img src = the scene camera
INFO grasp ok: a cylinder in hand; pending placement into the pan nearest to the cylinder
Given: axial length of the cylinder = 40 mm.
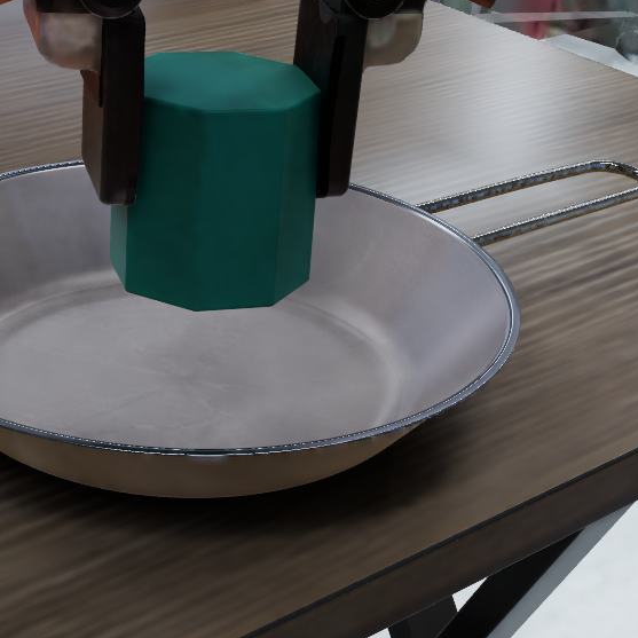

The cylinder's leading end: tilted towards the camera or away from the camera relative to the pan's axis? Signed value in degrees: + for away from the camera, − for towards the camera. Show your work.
If it were straight, the cylinder would be seen about 65° from end-on
It's seen about 67° from end-on
Its top leans 67 - 65 = 2° away from the camera, so its leading end points towards the camera
=> -2
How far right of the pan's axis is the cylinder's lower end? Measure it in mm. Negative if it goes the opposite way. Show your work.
Leading end at (209, 271), pan at (189, 282)
Gap along the axis ≈ 6.3 mm
Pushed straight in, it lands at (207, 300)
Its miss has a component of 19.7 px right
Scale that way ≈ 4.95 px/mm
Offset = 19.7 / 4.95 = 4.0 mm
=> 4.0
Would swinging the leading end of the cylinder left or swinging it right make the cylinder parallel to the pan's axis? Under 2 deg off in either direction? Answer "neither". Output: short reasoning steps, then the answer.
Leading end at (209, 271)
30 mm back along its center line: (216, 128)
If it were straight, that would be at (216, 130)
The difference has a component of 0.4 px right
At about 5.23 px/mm, that's 0.4 / 5.23 = 0.1 mm
Its top leans asin(0.1 / 30) = 0° that way
=> neither
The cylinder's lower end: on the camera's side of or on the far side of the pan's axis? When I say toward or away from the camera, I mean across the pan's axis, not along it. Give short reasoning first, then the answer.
Leading end at (209, 271), pan at (189, 282)
Gap along the axis ≈ 6.3 mm
Pushed straight in, it lands at (207, 300)
Its miss has a component of 16.9 px towards the camera
Scale that way ≈ 2.14 px/mm
Offset = 16.9 / 2.14 = 7.9 mm
=> camera's side
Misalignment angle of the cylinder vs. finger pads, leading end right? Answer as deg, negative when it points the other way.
0
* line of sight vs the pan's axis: 65 deg
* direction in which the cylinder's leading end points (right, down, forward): [-0.08, 0.90, 0.42]
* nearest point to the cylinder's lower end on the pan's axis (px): (190, 254)
